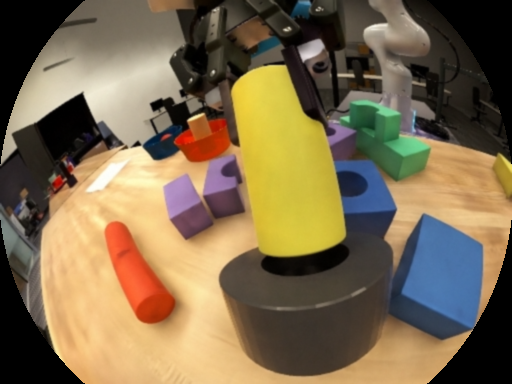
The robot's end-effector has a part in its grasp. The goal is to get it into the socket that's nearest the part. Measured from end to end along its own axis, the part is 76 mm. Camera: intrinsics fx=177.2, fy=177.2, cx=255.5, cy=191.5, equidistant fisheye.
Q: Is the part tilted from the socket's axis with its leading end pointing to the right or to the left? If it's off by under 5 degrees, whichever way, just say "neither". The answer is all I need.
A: neither
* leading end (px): [302, 241]
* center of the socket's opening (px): [304, 255]
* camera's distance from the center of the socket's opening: 8.2 cm
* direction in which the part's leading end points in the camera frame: [0.19, 0.98, -0.06]
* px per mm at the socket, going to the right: 2.2
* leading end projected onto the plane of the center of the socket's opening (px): [304, 255]
